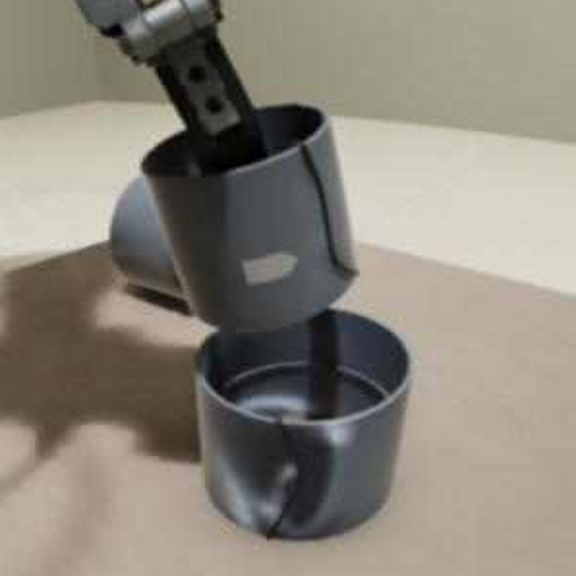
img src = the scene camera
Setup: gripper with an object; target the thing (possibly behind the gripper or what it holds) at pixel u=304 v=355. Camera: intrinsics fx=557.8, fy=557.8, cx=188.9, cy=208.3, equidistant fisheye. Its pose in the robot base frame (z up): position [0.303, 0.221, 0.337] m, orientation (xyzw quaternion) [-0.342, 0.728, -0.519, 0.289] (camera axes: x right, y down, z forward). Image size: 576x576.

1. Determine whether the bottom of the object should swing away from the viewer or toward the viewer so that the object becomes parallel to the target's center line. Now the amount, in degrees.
8° toward

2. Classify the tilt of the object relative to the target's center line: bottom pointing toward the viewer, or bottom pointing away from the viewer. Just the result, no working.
away

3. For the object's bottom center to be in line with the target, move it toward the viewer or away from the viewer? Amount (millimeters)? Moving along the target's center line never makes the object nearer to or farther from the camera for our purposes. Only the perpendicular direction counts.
9 mm toward

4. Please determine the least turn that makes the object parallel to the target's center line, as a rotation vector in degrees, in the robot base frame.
[14, -3, 0]

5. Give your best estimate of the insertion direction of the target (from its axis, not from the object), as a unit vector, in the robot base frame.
[0.00, 0.00, -1.00]

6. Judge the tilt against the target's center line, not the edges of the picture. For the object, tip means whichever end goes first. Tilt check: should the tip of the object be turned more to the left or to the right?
left

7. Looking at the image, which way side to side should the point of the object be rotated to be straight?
Left

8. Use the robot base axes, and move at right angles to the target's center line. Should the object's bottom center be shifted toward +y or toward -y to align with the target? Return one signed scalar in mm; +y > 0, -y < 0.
-2

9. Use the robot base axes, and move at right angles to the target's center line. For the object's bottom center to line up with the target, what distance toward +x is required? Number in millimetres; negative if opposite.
-15

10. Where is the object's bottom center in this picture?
[273, 279]

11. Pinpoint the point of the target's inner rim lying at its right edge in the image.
[407, 353]

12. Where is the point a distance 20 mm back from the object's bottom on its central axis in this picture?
[262, 236]

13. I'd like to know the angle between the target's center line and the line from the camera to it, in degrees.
58

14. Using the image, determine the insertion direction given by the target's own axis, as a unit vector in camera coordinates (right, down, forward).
[0.07, 0.95, 0.29]

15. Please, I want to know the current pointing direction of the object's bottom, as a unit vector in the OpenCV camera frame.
[0.29, 0.88, 0.38]

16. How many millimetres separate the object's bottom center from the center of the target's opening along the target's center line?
30 mm

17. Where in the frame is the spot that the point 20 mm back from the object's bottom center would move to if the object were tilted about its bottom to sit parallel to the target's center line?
[273, 231]

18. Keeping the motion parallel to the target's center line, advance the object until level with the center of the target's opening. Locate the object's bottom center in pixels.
[273, 344]
